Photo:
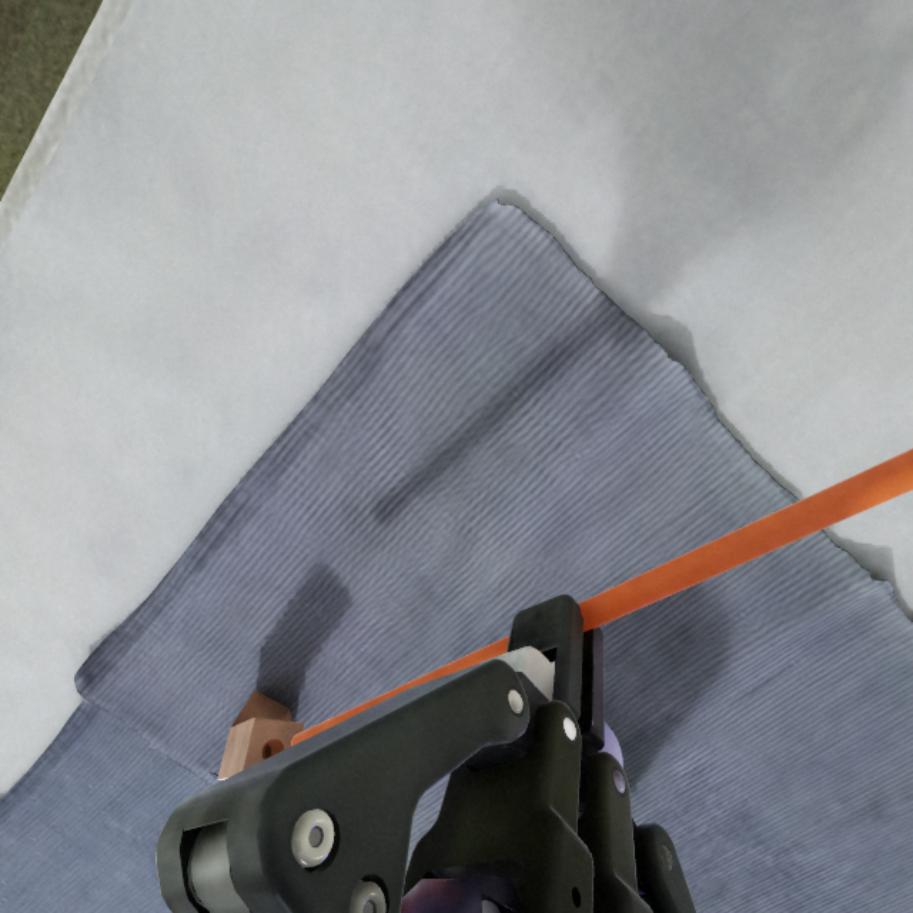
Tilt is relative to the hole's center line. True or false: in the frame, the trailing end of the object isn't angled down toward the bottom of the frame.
True

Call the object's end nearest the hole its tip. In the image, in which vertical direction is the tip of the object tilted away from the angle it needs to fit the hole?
Down

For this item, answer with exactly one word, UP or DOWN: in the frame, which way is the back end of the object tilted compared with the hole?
UP

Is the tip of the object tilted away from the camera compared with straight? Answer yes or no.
no
